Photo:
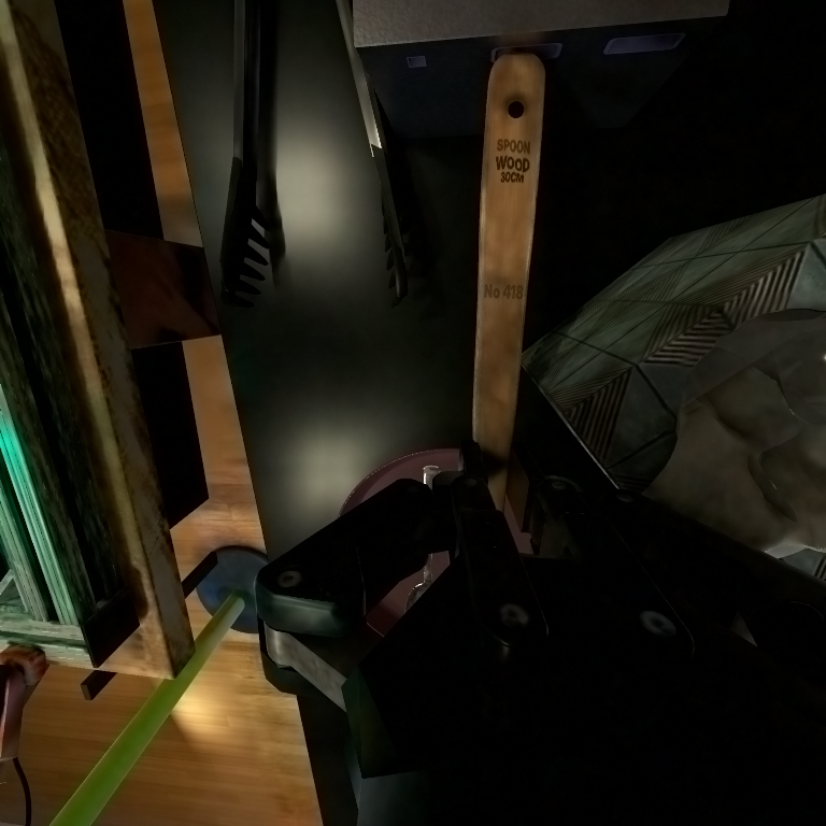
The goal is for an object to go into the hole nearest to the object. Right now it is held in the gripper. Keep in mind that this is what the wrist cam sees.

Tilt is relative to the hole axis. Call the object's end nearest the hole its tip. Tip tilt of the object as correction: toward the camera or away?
As correction, the tip should be tilted 12° toward the camera.
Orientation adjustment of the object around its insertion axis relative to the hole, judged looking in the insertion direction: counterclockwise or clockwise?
counterclockwise
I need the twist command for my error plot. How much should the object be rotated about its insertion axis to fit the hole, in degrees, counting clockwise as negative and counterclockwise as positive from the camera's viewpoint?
6°
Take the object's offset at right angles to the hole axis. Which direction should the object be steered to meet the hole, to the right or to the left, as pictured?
It should be steered to the right.
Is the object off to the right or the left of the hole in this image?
The left
